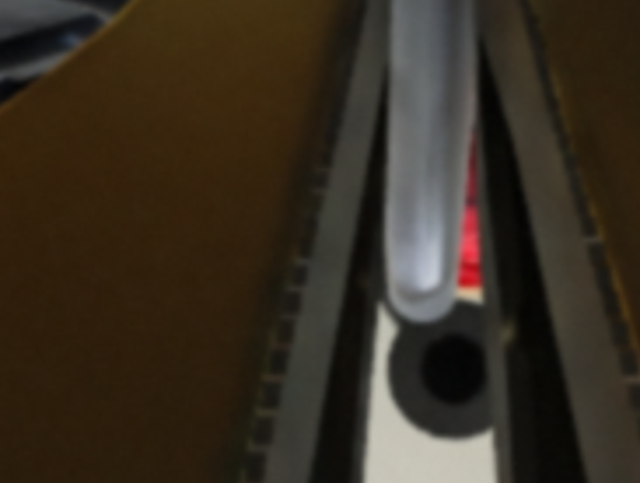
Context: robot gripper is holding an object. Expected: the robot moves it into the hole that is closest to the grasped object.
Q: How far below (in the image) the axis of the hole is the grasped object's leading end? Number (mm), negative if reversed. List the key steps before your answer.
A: Leading end at (422, 287), hole at (455, 368)
Gap along the axis ≈ 21.4 mm
Pushed straight in, it lands at (419, 297)
Its miss has a component of 71.4 px up in the image
Scale that way ≈ 9.05 px/mm
Offset = 71.4 / 9.05 = 7.9 mm
Answer: -7.9
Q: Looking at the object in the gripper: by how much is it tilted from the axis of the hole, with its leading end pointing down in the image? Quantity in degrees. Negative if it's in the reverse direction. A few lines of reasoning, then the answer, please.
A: Leading end at (422, 287)
50 mm back along its center line: (425, 102)
If it were straight, that would be at (434, 251)
The difference has a component of 150.8 px up in the image
At about 13.7 px/mm, that's 150.8 / 13.7 = 11.0 mm
Its rear end leans asin(11.0 / 50) = 13° that way, so its leading end points down in the image
Answer: 13
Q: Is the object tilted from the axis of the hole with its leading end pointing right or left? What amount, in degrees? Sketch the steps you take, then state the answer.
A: Leading end at (422, 287)
50 mm back along its center line: (425, 102)
If it were straight, that would be at (434, 251)
The difference has a component of 10.0 px left
At about 13.6 px/mm, that's 10.0 / 13.6 = 0.7 mm
Its rear end leans asin(0.7 / 50) = 1° that way, so its leading end points right
Answer: right, 1°
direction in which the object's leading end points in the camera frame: [-0.03, 0.48, 0.87]
